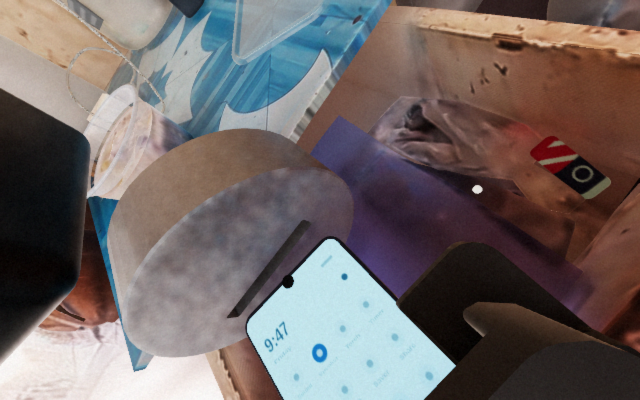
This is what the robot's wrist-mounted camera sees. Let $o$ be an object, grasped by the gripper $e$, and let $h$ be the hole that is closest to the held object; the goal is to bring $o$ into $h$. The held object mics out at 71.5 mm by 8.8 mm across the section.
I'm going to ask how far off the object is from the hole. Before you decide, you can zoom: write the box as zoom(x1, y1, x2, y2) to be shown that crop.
zoom(130, 100, 430, 400)
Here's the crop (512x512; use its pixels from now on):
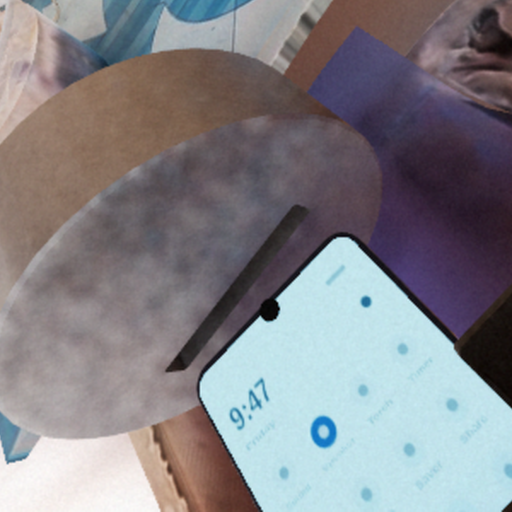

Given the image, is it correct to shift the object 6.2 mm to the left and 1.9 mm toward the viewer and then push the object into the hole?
No. Swing the object's back end 4° toward the viewer, pivoting on its leading end. Roll it 8° anticlockwise, as seen from its back end. Then make that move, and slide it straight in.

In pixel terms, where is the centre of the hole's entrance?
(237, 291)

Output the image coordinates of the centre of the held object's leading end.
(269, 302)

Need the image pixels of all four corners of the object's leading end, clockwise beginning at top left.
(332, 228), (342, 234), (210, 372), (193, 374)

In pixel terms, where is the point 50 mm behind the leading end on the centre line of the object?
(373, 442)

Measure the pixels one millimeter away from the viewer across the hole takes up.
1.5

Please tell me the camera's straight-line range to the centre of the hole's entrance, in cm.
15.2 cm

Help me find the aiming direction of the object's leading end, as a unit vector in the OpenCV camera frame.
[-0.62, -0.59, 0.51]

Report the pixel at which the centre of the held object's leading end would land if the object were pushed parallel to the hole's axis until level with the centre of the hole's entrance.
(254, 281)

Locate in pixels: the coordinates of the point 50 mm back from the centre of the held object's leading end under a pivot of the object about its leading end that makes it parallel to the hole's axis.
(373, 441)

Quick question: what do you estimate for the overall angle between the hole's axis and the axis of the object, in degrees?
4°
